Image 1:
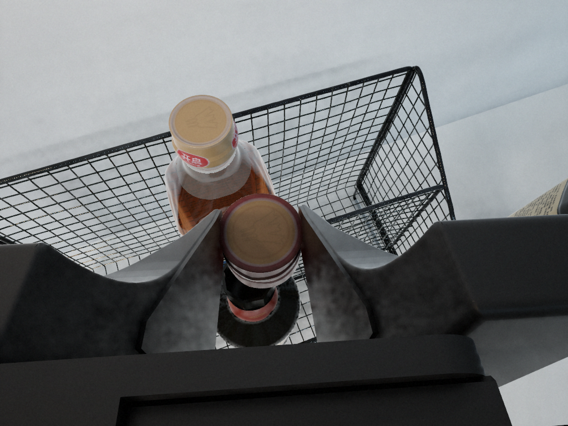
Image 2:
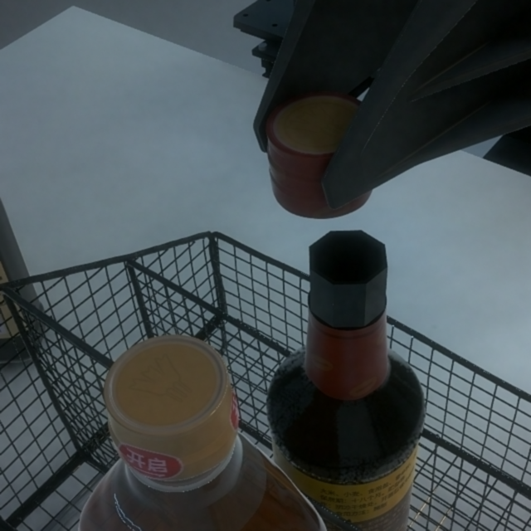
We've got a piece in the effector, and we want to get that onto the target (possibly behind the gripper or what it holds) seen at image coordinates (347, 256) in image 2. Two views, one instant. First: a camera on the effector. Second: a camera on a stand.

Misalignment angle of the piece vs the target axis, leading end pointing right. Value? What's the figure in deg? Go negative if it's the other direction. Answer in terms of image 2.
1
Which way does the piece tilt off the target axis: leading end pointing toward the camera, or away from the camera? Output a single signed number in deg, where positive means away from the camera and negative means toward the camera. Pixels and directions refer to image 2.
2
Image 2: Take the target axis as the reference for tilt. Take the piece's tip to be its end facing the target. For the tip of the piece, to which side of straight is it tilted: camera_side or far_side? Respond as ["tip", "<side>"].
["tip", "far_side"]
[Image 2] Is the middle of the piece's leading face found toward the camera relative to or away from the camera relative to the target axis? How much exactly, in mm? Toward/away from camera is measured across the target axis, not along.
4 mm away
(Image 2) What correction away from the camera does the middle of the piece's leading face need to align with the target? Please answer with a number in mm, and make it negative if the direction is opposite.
-4
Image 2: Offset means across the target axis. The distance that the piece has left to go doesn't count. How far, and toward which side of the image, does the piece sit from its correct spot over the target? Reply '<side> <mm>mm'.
left 8mm
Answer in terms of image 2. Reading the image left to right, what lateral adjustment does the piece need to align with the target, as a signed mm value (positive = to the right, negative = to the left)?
+8 mm
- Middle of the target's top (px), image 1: [248, 275]
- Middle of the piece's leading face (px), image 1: [263, 252]
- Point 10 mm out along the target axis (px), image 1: [246, 270]
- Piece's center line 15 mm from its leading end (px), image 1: [261, 239]
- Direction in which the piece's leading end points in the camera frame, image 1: [-0.01, 0.42, 0.91]
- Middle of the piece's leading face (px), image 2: [323, 187]
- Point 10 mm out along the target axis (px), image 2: [347, 234]
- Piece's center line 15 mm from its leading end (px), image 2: [321, 149]
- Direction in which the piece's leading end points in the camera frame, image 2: [0.08, 0.68, 0.73]
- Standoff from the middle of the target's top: 26 mm
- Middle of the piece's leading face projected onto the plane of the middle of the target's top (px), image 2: [323, 247]
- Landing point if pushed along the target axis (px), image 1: [264, 267]
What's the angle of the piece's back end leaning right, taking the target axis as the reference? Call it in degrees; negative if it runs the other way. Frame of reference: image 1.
-1
